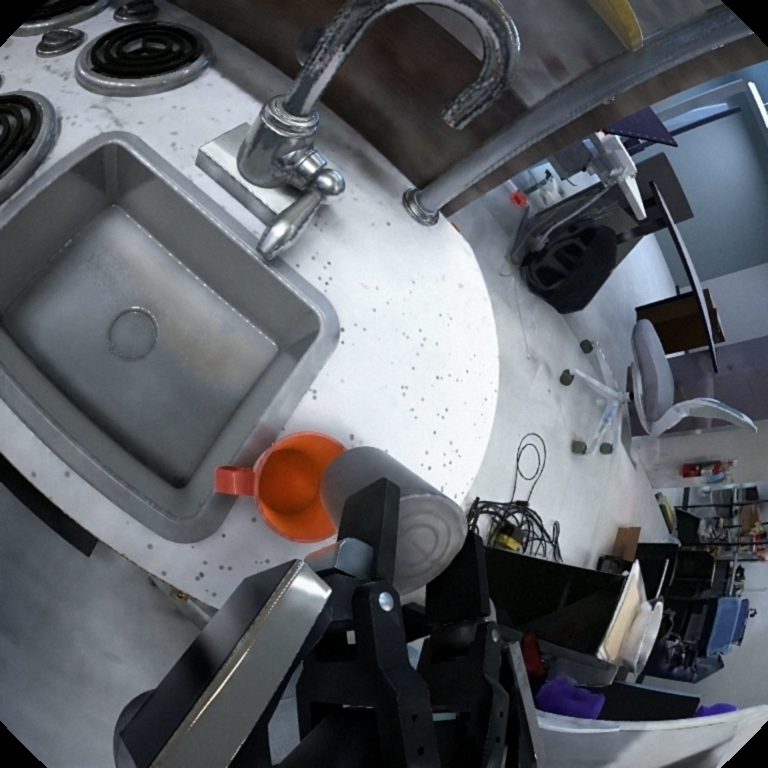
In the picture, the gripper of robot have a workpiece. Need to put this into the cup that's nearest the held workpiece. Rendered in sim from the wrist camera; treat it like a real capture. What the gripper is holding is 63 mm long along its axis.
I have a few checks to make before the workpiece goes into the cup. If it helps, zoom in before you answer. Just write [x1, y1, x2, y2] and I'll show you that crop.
[170, 300, 490, 620]
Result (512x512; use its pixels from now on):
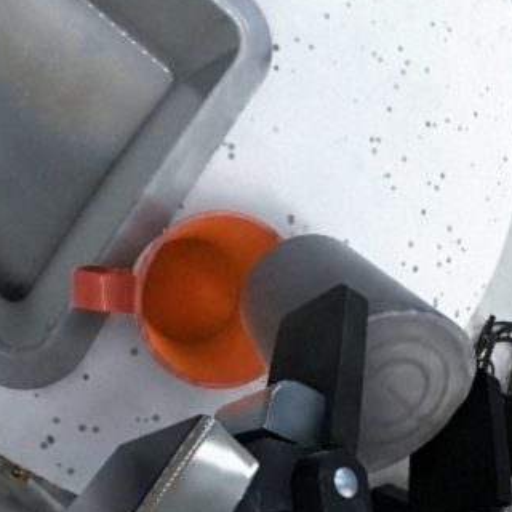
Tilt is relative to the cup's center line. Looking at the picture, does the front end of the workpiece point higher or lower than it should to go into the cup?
higher
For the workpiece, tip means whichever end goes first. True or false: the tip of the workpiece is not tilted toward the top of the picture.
False
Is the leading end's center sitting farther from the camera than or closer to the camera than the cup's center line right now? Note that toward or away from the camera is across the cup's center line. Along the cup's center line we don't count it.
farther
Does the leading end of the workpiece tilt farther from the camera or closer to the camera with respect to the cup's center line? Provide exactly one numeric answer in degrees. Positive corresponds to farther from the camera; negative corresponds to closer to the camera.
6
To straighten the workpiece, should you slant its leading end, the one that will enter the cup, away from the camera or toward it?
toward
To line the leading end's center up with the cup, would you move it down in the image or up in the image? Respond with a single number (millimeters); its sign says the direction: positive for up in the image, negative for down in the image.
-6.5
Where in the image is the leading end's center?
[306, 298]
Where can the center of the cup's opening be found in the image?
[225, 301]
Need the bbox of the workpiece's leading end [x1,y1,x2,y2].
[238, 233, 368, 359]
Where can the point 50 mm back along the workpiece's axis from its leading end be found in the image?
[374, 374]
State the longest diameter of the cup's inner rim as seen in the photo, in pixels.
167 px
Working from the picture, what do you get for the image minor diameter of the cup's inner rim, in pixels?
156 px
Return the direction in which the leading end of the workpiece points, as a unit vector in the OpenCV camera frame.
[-0.38, -0.11, 0.92]
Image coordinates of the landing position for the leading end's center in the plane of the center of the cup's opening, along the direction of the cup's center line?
[285, 295]
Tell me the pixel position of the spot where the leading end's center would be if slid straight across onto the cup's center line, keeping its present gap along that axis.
[242, 306]
